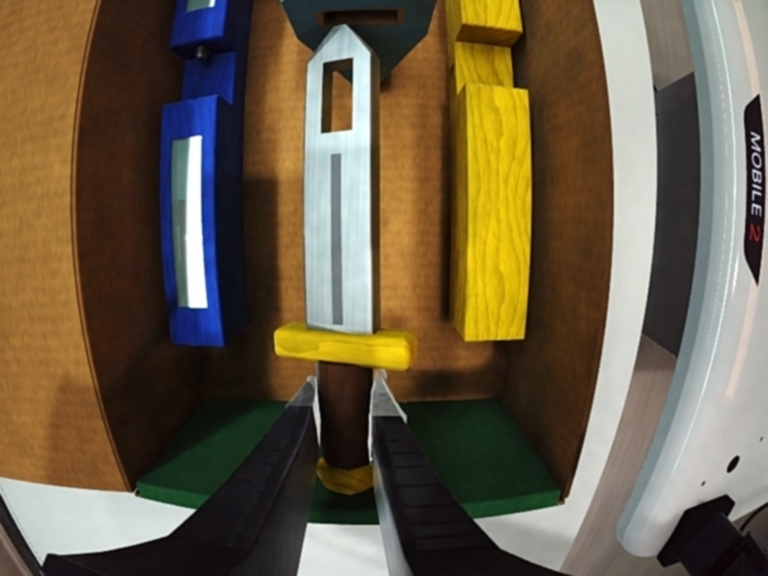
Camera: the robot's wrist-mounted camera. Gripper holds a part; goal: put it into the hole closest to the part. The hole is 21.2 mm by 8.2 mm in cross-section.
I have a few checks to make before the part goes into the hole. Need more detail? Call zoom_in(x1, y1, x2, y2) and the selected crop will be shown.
zoom_in(180, 0, 530, 350)
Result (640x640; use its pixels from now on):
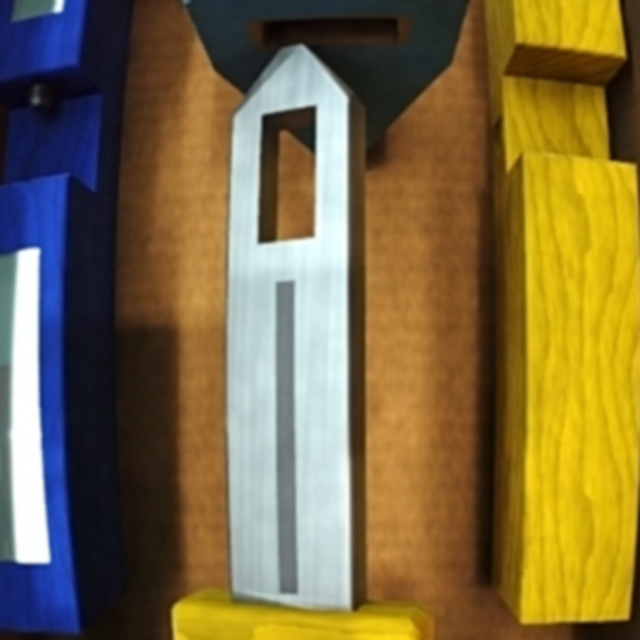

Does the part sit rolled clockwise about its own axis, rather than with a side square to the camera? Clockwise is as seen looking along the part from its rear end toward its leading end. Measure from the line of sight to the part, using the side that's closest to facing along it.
No

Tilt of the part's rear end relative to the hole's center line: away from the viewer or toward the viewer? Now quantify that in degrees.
Toward, 2°

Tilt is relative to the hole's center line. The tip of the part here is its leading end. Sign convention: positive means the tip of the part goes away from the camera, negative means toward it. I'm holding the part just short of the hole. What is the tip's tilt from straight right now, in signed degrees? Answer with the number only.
2

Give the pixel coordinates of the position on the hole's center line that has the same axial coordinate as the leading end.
(329, 36)

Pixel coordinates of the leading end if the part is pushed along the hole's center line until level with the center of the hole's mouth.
(299, 47)

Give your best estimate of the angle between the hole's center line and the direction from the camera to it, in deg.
59°

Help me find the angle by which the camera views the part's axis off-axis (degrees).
59°

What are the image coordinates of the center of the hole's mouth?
(329, 31)

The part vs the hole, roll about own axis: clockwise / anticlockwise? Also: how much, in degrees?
Anticlockwise, 17°

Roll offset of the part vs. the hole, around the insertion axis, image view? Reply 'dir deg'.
ccw 17

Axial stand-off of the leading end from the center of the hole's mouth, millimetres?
1 mm

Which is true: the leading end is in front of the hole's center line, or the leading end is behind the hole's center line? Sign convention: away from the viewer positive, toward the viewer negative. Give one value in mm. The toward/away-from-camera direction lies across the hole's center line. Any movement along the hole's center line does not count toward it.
5

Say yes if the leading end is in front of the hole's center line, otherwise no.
No

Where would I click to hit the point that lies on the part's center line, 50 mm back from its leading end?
(294, 352)

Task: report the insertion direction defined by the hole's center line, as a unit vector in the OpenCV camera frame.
[-0.01, -0.98, -0.17]

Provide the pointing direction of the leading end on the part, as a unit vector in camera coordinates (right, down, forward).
[0.00, -0.99, -0.14]

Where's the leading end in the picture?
(299, 52)
